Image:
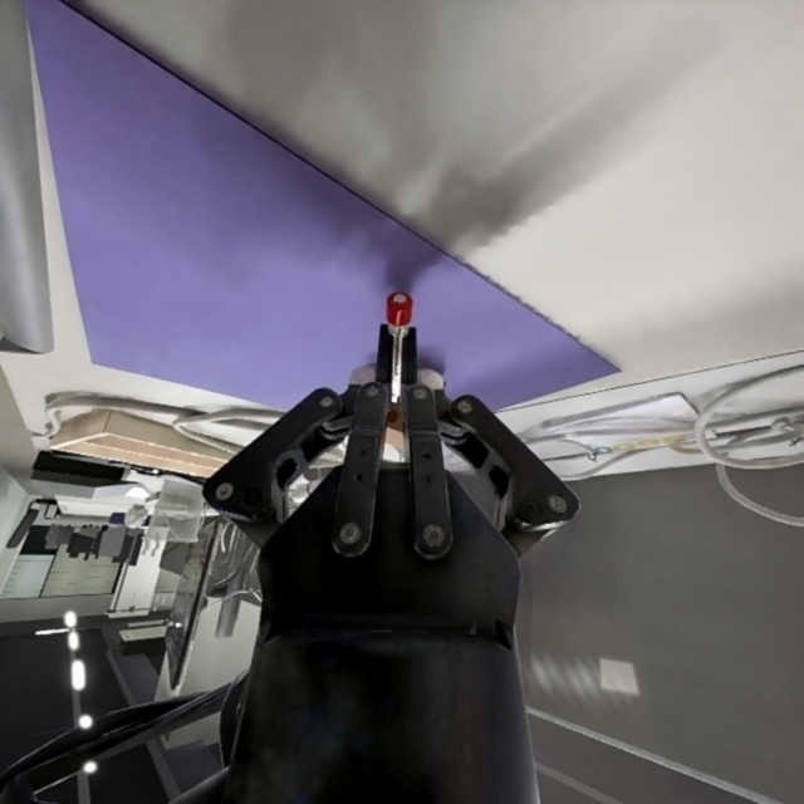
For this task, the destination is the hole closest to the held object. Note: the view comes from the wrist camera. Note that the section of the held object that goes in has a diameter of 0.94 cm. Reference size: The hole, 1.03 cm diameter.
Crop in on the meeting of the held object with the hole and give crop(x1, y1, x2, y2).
crop(320, 350, 450, 480)
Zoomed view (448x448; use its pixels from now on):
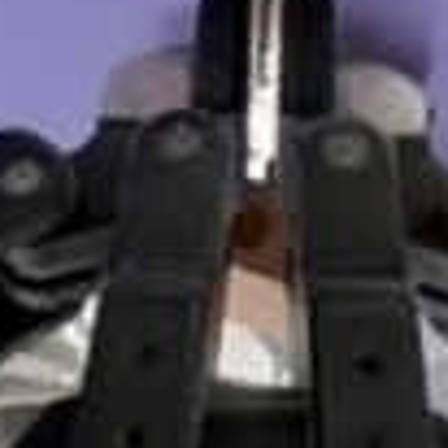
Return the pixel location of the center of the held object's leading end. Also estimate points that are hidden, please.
(257, 176)
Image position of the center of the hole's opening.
(248, 226)
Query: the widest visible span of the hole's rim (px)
51
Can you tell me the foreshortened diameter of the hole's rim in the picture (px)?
47
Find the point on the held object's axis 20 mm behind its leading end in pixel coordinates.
(260, 110)
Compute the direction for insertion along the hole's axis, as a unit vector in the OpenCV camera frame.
[-0.15, 0.37, 0.92]
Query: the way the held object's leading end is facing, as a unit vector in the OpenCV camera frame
[-0.05, 0.55, 0.83]
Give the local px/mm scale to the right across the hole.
4.9
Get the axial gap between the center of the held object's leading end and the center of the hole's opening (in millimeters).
26.5
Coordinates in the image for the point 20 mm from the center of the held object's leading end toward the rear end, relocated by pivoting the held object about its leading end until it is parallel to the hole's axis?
(272, 131)
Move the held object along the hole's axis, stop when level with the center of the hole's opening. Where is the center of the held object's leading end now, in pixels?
(240, 225)
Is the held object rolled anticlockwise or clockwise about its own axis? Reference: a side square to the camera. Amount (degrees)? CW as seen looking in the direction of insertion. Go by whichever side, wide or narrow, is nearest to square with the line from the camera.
17° clockwise
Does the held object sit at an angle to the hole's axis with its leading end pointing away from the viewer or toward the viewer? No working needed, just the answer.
toward
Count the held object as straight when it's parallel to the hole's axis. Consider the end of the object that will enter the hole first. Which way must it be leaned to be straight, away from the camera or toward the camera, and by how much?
Away from the camera, 9°
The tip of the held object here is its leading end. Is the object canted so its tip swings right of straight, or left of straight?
Right
